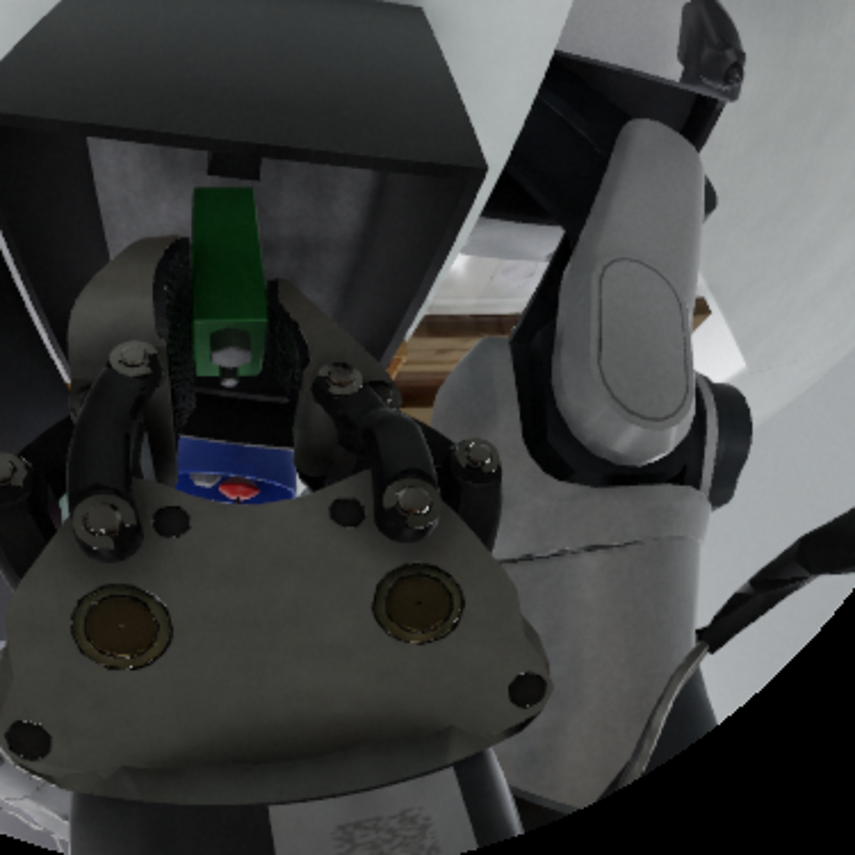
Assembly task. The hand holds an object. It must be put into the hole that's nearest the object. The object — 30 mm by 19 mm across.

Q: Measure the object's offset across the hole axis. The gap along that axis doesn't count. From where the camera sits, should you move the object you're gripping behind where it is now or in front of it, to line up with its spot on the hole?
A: In front

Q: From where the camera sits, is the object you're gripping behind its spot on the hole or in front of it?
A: Behind

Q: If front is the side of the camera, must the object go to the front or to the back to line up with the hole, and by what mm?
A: To the front, 1.7 mm.

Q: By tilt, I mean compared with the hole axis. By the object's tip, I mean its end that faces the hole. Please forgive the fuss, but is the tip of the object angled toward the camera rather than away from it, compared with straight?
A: No

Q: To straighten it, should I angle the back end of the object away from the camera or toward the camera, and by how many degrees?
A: Away from the camera, 3 degrees

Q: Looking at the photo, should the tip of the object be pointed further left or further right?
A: It should be pointed further right.
